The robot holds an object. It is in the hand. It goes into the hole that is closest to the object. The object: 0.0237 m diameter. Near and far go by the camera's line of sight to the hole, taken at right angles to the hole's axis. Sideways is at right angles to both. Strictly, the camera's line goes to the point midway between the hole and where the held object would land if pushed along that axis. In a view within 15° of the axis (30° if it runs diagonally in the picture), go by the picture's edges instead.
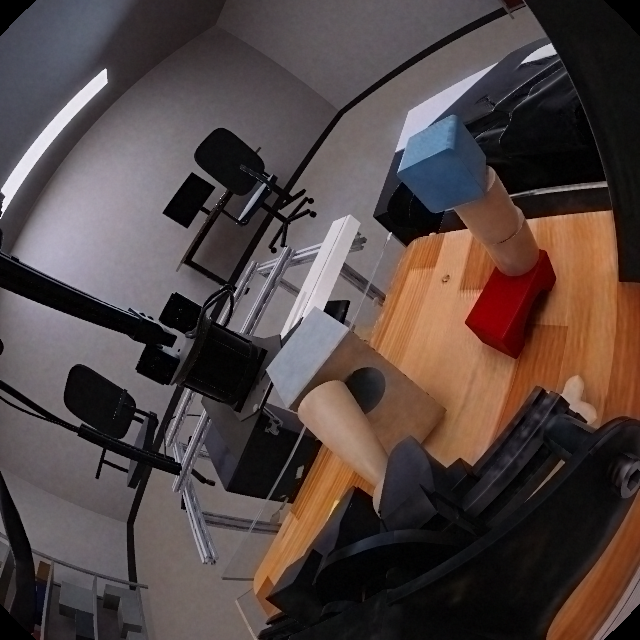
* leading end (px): (323, 402)
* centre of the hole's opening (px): (361, 393)
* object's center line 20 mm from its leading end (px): (350, 437)
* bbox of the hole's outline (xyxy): [334, 367, 385, 417]
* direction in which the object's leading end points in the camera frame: [-0.51, -0.49, 0.70]
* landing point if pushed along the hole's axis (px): (315, 392)
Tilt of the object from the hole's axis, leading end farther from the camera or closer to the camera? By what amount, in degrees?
17° closer
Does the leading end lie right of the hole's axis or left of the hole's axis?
left
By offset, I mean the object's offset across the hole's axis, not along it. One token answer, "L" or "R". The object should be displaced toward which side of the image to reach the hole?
R
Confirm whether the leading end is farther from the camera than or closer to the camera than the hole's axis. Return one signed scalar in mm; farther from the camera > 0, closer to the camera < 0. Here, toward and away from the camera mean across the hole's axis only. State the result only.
-19.1
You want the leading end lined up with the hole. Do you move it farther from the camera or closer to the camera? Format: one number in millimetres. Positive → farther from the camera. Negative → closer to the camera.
+19.1
